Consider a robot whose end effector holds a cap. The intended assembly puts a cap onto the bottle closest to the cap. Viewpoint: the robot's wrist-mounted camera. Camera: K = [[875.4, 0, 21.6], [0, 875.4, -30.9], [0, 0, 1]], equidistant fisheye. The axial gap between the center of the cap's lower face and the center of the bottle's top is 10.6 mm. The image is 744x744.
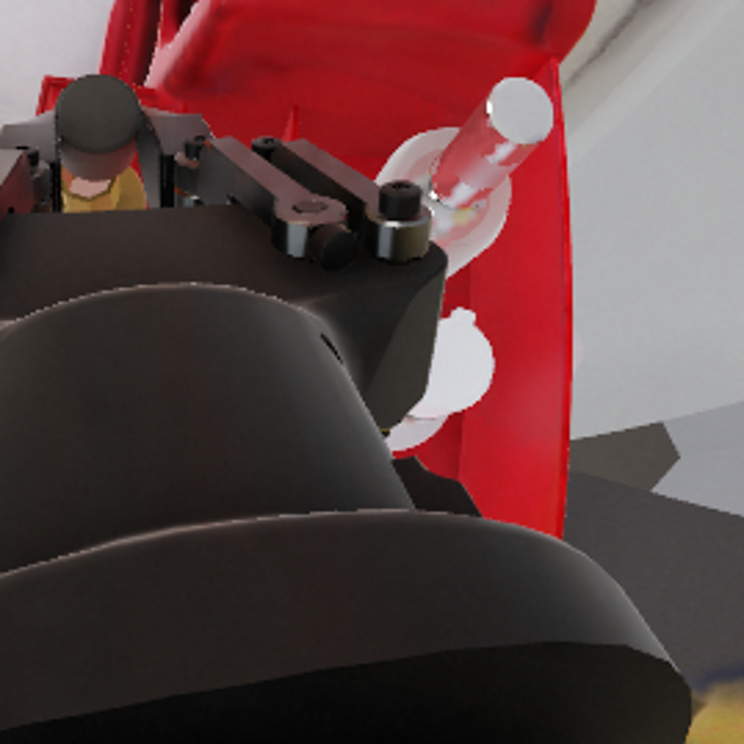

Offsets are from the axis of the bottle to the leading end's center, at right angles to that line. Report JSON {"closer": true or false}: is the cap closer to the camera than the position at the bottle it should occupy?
{"closer": false}
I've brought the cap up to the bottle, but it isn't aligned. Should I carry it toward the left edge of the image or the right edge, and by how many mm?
The left edge, 3.6 mm
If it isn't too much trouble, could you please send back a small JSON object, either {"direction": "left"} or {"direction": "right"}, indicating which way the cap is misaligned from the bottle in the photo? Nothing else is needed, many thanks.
{"direction": "right"}
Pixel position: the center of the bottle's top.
(86, 173)
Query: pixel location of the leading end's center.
(95, 144)
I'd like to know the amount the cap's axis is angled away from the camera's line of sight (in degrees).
20.8 deg
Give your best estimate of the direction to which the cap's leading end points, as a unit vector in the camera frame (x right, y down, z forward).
[0.05, 0.53, 0.84]
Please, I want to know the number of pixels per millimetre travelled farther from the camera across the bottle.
3.3
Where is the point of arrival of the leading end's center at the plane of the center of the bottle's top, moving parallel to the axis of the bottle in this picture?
(97, 158)
